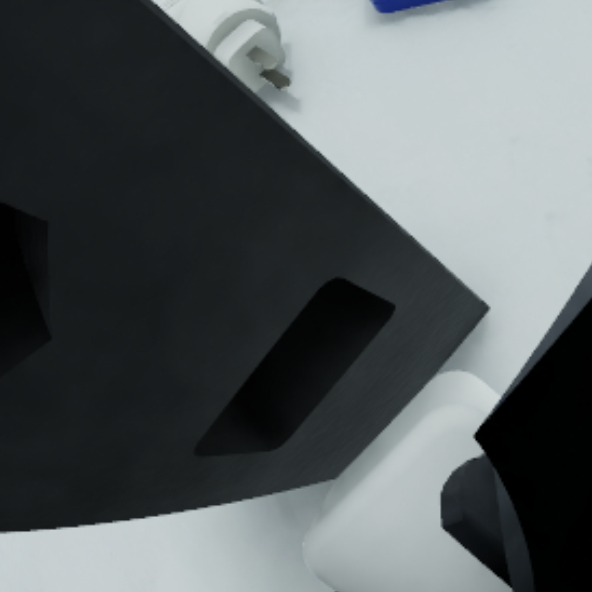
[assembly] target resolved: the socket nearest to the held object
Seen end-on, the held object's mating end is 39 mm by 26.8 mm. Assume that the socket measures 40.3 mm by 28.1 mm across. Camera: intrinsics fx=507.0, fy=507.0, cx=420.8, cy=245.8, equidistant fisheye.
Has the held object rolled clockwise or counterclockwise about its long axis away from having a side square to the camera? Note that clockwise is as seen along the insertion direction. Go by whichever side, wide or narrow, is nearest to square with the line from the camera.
Counterclockwise
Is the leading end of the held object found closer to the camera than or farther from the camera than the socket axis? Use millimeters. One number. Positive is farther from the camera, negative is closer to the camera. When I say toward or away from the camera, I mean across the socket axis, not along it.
0.7
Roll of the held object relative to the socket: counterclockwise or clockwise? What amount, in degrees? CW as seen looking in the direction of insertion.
2° counterclockwise
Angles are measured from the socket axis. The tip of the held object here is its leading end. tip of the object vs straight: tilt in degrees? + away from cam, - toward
-21°
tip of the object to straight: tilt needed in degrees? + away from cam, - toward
+21°
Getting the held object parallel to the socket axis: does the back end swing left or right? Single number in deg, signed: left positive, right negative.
6
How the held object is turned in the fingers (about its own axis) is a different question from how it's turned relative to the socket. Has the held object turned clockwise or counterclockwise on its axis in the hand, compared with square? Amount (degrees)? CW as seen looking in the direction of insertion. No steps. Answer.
0°
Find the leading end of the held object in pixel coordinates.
(373, 451)
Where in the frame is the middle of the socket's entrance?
(299, 378)
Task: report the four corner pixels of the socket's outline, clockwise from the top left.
(332, 272), (400, 306), (279, 450), (186, 457)
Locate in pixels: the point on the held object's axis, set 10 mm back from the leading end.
(419, 488)
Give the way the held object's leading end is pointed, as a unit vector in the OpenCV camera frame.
[-0.75, -0.66, 0.06]
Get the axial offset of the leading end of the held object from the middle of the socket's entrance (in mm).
18.5
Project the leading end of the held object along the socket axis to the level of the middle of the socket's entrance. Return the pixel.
(304, 377)
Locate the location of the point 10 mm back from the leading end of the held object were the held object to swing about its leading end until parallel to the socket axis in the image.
(416, 494)
